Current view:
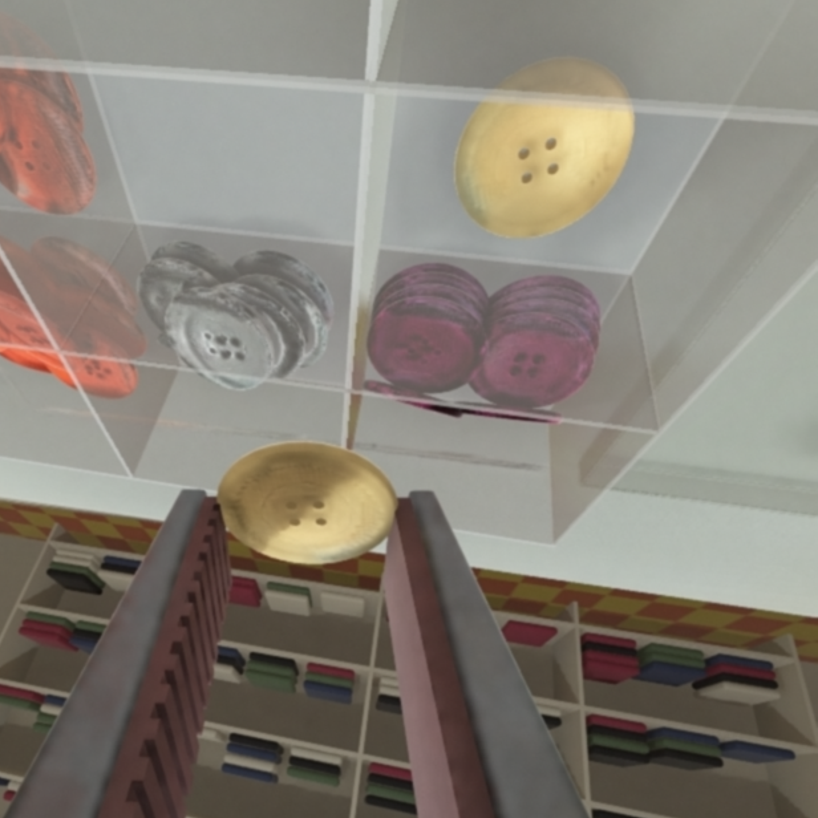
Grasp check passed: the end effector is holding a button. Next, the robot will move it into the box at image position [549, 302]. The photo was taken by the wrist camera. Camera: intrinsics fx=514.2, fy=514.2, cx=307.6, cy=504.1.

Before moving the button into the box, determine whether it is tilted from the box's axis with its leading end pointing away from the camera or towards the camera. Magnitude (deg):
away, 9°

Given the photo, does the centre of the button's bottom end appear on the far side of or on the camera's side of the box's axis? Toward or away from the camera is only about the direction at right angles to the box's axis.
far side

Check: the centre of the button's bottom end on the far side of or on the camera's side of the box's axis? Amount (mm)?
far side, 21.8 mm

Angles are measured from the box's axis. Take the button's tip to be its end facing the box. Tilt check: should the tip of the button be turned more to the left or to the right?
right

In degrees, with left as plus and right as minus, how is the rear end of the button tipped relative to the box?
-8°

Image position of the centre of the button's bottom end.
[307, 502]

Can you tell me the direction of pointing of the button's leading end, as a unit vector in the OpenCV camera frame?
[0.07, -0.77, 0.63]

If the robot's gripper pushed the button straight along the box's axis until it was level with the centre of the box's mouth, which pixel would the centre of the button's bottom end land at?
[332, 391]

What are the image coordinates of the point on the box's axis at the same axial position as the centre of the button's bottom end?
[557, 439]
